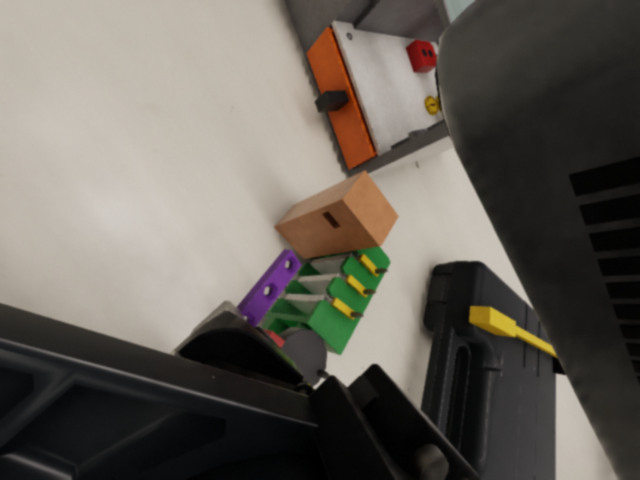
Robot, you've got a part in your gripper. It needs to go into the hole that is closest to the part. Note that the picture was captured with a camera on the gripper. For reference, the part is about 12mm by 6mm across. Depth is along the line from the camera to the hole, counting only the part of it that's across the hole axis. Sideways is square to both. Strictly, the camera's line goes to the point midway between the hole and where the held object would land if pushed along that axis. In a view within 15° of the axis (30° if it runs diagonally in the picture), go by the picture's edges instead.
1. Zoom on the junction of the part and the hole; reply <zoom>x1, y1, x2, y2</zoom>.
<zoom>220, 180, 390, 350</zoom>
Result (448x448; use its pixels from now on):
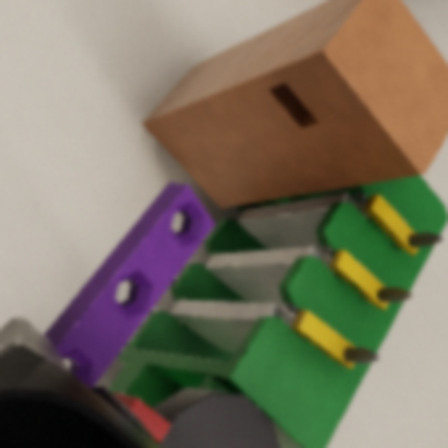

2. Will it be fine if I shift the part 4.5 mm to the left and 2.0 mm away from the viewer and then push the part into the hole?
No. That move goes the wrong way. Turn the part 17° anticlockwise, as seen from its tail end. Shift the part 4.5 mm to the right and 2.0 mm away from the viewer. Then guide it straight in.

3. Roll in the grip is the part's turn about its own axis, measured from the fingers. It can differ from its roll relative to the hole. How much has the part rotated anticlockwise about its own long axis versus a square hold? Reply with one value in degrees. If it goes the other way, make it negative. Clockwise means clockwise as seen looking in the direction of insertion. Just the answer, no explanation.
-15
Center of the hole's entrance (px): (293, 106)
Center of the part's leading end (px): (192, 202)
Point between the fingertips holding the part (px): (34, 399)
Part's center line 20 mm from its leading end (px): (134, 277)
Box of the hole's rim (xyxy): [268, 82, 318, 128]
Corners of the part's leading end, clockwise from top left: (168, 181), (188, 183), (216, 224), (196, 221)
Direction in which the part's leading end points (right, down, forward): [0.51, -0.69, 0.51]
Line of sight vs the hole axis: 56°
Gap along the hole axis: 35.8 mm
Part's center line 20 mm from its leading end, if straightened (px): (133, 278)
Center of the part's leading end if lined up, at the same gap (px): (207, 219)
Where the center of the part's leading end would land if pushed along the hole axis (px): (281, 90)
